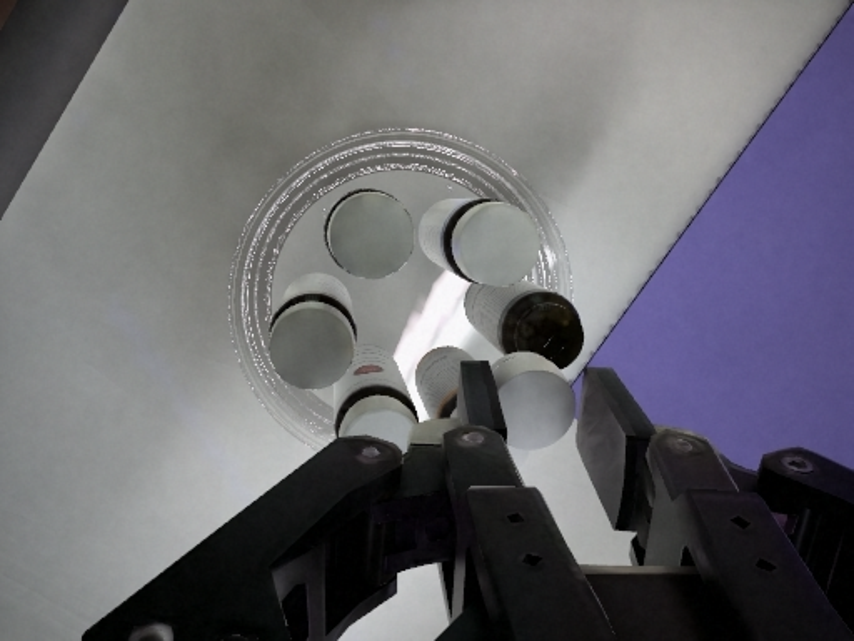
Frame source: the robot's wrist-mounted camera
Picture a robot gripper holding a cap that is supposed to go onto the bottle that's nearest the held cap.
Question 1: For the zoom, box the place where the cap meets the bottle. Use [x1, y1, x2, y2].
[360, 270, 630, 540]
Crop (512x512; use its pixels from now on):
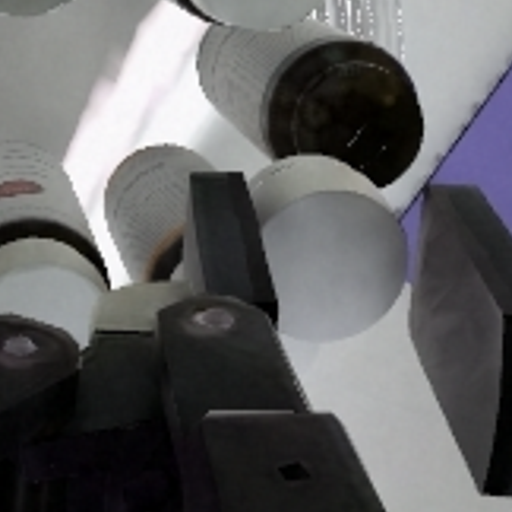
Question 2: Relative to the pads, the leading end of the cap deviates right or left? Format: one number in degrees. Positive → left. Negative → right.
5
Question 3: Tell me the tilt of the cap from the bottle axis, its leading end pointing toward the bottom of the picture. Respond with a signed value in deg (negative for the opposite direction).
-8
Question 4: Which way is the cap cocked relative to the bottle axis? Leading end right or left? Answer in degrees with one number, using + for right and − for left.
1
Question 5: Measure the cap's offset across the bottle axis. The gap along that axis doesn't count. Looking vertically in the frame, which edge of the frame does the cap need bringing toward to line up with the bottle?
The top edge
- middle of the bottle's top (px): x=363, y=130
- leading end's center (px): x=303, y=226
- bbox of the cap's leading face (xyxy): [228, 154, 377, 295]
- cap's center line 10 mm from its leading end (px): x=321, y=256
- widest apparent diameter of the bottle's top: 128 px
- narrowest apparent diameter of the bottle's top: 118 px
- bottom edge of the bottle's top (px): x=361, y=192
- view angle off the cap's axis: 27 degrees
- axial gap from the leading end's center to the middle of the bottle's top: 12.5 mm
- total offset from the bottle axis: 15.9 mm
